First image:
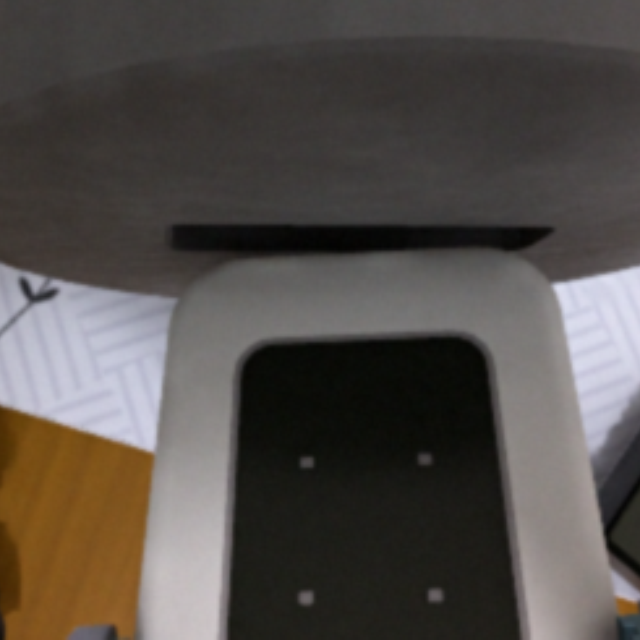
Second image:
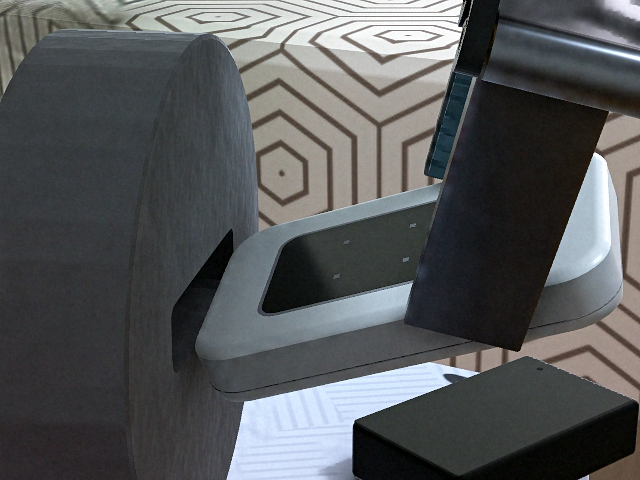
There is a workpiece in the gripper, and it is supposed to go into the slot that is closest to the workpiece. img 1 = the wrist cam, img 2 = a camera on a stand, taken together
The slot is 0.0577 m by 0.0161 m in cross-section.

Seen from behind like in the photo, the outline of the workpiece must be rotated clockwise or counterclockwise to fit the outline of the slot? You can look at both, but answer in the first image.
clockwise
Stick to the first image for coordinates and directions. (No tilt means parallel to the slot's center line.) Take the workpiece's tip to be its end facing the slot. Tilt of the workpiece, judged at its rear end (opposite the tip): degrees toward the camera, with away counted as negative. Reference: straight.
19.2°
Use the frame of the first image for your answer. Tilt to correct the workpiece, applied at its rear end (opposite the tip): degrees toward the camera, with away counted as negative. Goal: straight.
-19.2°
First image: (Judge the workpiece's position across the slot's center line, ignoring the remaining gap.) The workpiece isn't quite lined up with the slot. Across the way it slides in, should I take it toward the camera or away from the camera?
toward
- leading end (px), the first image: [360, 270]
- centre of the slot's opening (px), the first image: [357, 239]
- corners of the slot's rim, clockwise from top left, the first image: [158, 224], [562, 226], [521, 252], [167, 251]
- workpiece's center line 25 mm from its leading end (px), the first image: [366, 422]
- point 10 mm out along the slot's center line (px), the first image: [359, 304]
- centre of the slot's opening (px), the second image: [205, 296]
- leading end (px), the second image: [222, 317]
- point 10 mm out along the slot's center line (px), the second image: [247, 299]
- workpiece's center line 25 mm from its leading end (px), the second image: [321, 293]
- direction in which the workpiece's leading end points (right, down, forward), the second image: [-0.92, 0.23, 0.31]
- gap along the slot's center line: 4 mm
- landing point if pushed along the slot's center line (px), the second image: [207, 316]
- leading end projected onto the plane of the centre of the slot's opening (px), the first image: [359, 248]
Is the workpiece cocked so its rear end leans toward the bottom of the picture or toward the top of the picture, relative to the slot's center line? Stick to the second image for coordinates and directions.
up
